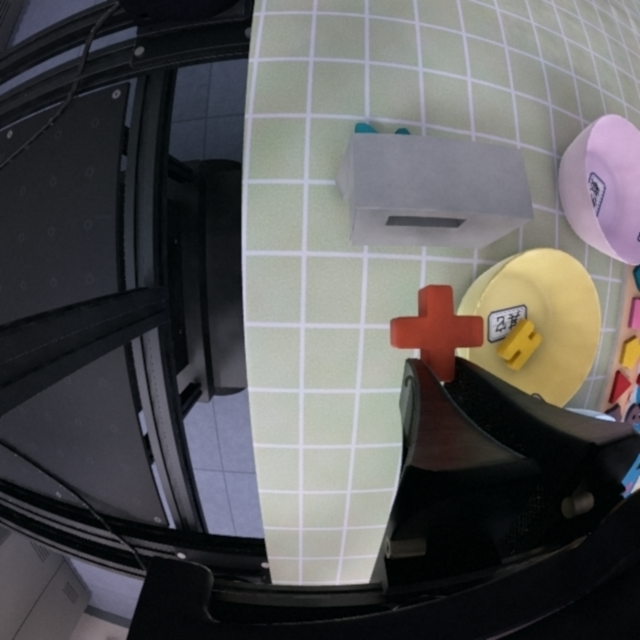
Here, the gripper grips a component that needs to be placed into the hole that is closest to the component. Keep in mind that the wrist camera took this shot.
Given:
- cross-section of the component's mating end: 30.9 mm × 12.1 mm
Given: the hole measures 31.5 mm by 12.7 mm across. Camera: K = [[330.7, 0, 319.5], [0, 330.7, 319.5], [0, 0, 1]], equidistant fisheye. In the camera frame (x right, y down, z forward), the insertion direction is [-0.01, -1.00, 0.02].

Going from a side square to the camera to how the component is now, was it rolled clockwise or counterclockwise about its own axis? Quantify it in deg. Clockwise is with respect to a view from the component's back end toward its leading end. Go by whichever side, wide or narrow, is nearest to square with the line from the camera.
clockwise, 19 degrees

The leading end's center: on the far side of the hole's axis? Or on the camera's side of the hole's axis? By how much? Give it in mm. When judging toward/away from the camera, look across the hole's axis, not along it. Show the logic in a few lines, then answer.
Leading end at (434, 286), hole at (425, 221)
Gap along the axis ≈ 27.1 mm
Pushed straight in, it lands at (430, 213)
Its miss has a component of 7.8 px towards the camera
Scale that way ≈ 0.81 px/mm
Offset = 7.8 / 0.81 = 9.6 mm
Answer: camera's side, 9.6 mm

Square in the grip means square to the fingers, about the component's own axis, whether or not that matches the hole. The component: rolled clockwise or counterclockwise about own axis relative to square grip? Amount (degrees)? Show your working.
Across its leading end, its midline runs from (421, 286) to (447, 286)
Square in the fingers, that would run from (421, 286) to (446, 286)
So it's rolled about 2° counterclockwise
Answer: counterclockwise, 2 degrees
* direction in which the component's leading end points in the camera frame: [-0.02, -1.00, 0.04]
